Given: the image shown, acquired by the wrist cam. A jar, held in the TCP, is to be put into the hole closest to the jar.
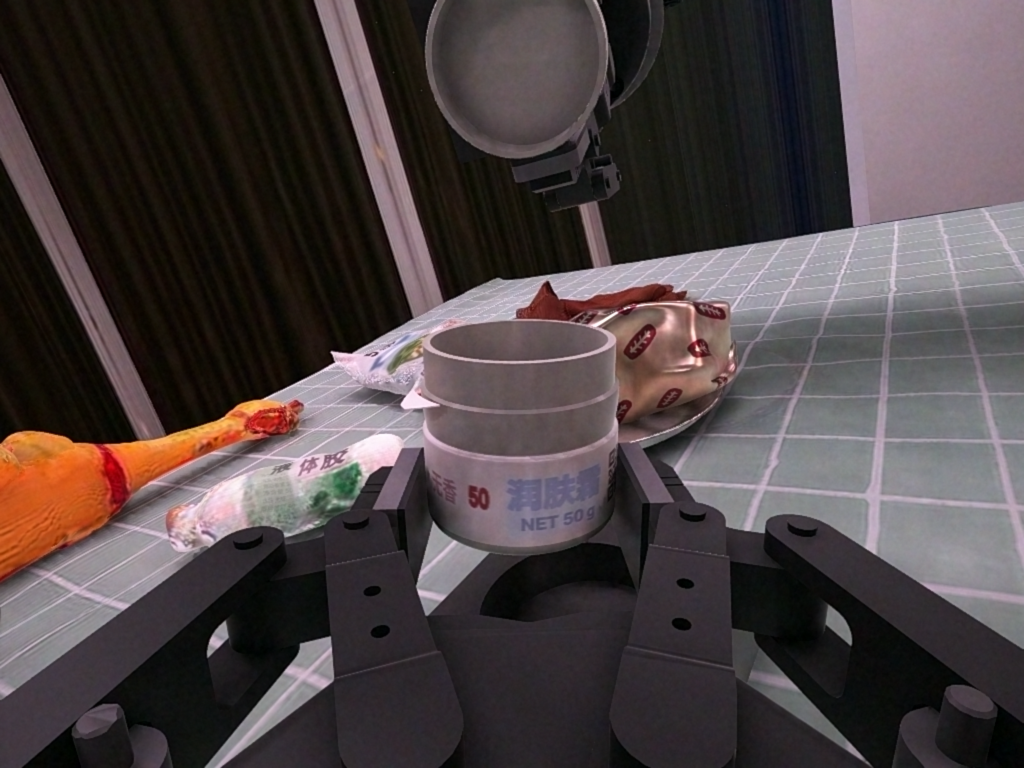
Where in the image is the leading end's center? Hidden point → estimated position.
(521, 508)

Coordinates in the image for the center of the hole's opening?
(568, 597)

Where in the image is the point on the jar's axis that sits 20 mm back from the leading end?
(520, 438)

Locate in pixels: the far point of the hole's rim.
(553, 547)

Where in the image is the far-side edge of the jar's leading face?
(513, 469)

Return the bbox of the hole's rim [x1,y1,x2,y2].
[479, 542, 661, 670]

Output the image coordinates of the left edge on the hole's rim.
(479, 621)

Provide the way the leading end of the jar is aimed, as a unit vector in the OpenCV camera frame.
[0.02, 0.95, 0.30]

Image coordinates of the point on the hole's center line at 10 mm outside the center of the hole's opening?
(560, 567)

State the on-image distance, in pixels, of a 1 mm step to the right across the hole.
3.6

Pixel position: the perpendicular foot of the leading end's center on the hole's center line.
(544, 505)

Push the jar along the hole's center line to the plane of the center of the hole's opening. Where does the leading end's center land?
(546, 600)

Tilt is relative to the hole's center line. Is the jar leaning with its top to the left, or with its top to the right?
Top to the right

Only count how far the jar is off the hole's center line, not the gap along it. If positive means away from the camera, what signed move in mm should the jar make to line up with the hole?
-1.4 mm

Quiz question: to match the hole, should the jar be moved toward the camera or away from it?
Toward it
